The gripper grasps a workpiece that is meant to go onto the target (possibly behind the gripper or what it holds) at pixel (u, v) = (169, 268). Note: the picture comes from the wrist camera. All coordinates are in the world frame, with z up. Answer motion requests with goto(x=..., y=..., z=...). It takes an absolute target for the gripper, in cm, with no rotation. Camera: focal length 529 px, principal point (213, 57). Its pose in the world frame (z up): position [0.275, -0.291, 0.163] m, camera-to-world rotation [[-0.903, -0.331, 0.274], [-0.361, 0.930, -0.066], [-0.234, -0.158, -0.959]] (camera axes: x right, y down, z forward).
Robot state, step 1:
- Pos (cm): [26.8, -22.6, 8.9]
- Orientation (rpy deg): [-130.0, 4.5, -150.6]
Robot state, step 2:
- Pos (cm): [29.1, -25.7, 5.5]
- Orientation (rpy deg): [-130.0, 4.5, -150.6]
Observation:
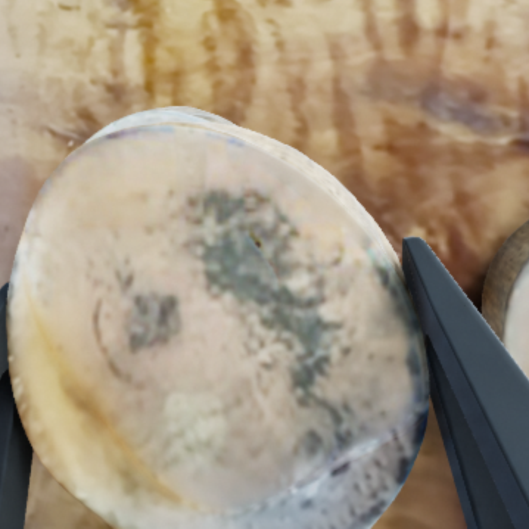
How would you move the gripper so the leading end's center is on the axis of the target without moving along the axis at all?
goto(x=30.6, y=-25.3, z=5.5)
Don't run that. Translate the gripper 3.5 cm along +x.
goto(x=32.6, y=-25.7, z=5.5)
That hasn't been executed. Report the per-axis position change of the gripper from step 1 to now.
[2.3, -3.1, -3.4]
